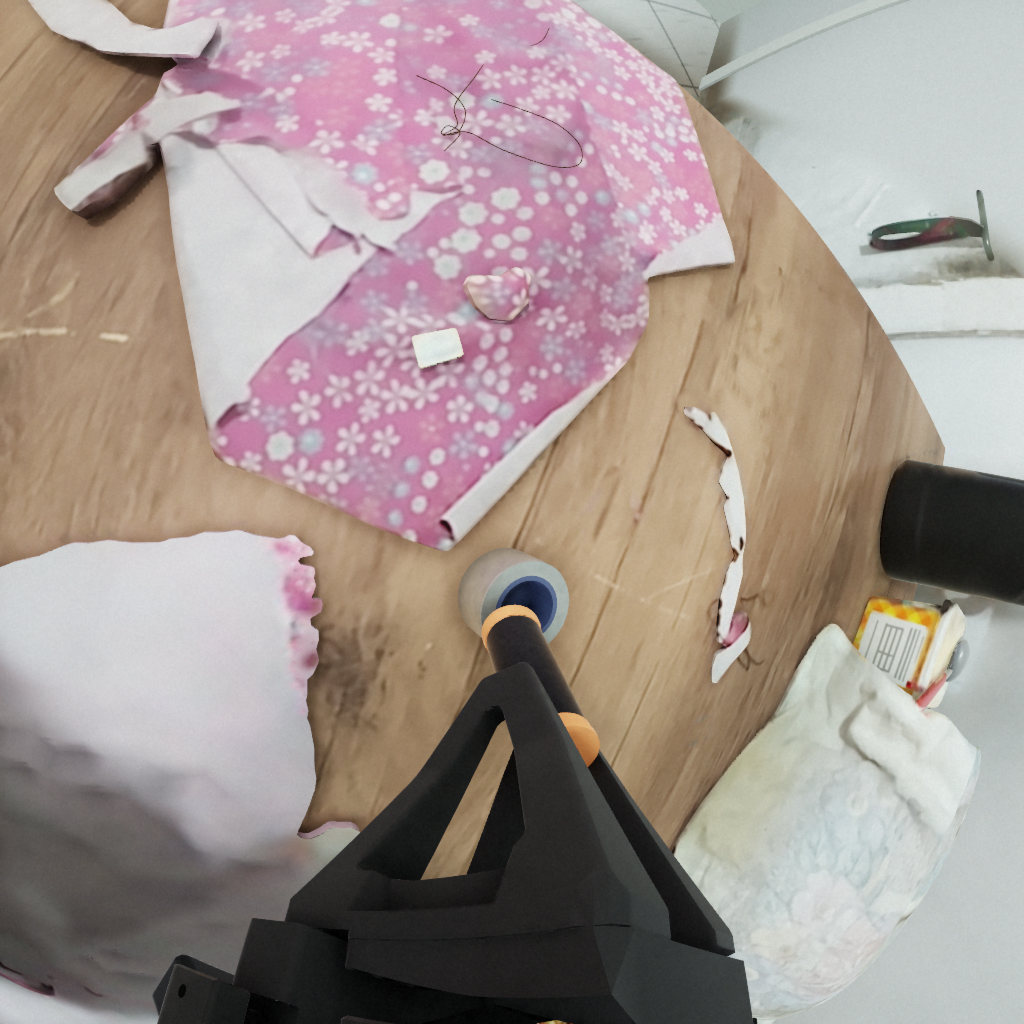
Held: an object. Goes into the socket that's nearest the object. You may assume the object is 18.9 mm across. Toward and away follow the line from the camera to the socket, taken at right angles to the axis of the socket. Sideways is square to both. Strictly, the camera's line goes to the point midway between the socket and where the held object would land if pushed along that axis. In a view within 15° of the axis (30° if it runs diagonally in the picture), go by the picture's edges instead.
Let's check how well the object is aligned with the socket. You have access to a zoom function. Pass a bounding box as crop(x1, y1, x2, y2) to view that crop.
crop(420, 500, 610, 690)
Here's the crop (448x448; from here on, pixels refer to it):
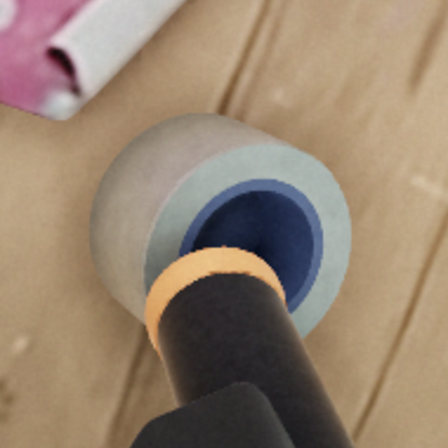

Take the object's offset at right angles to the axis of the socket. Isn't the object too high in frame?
No

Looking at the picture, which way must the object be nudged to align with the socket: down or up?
Up

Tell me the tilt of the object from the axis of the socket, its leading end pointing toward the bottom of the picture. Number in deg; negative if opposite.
-17

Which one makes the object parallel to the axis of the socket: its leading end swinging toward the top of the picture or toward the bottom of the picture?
Down

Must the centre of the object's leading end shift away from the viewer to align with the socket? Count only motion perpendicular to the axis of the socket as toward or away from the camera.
Yes

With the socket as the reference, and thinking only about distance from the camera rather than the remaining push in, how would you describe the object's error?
Closer to the camera than the target

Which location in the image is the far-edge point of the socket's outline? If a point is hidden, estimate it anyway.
(298, 291)

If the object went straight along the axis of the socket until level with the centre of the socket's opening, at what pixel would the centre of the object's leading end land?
(191, 289)

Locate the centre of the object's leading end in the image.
(213, 305)

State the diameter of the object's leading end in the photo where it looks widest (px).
139

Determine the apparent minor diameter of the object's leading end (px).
113

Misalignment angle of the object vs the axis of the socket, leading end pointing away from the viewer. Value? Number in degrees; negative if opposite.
5

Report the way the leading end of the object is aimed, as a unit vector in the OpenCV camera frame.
[-0.21, -0.32, 0.92]

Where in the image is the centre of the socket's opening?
(252, 259)

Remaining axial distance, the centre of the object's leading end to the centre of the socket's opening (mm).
6.8 mm

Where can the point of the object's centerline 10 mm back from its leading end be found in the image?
(229, 346)
